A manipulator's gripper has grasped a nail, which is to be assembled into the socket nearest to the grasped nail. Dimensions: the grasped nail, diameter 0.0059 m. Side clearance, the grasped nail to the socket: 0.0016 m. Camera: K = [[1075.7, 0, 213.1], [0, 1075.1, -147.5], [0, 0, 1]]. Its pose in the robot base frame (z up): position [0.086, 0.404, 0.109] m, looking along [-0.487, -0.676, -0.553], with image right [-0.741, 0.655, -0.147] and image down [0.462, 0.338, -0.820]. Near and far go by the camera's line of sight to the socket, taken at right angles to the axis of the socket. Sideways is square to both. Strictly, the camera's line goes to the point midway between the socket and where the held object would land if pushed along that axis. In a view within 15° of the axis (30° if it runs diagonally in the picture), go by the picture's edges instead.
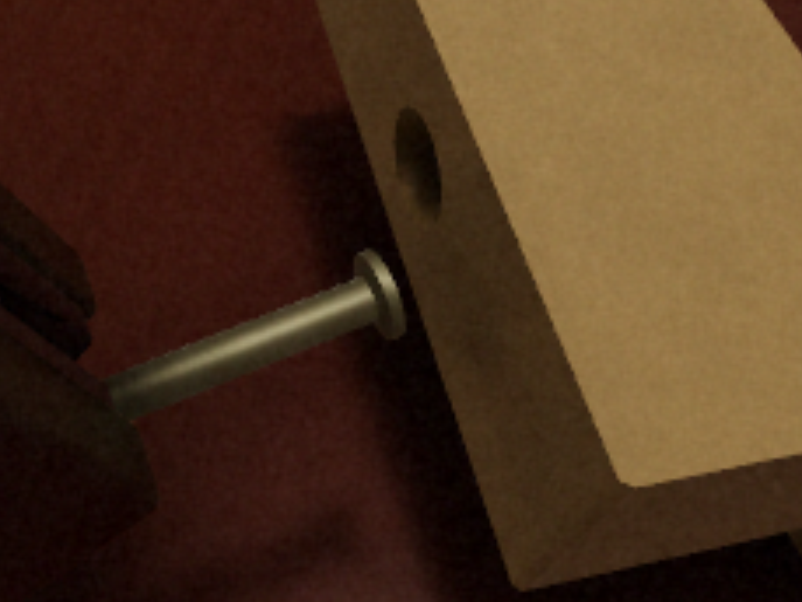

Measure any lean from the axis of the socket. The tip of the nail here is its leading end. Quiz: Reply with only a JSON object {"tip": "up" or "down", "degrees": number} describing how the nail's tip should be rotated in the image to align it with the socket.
{"tip": "down", "degrees": 11.4}

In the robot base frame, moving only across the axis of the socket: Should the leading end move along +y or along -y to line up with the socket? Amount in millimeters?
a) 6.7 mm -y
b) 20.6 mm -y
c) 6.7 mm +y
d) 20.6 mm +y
a

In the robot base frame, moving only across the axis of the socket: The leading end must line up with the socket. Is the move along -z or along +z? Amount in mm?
+z, 2.9 mm

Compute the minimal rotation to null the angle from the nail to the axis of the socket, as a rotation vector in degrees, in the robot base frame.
[-2, -7, -9]

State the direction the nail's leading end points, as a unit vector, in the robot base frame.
[-0.93, 0.35, -0.08]
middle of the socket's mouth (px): (416, 167)
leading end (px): (384, 292)
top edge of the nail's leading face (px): (369, 249)
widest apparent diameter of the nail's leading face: 91 px
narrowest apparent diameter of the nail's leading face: 24 px
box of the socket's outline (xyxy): [393, 106, 441, 229]
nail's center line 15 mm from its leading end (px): (184, 372)
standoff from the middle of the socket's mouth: 5.0 mm
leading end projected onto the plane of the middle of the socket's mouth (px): (451, 281)
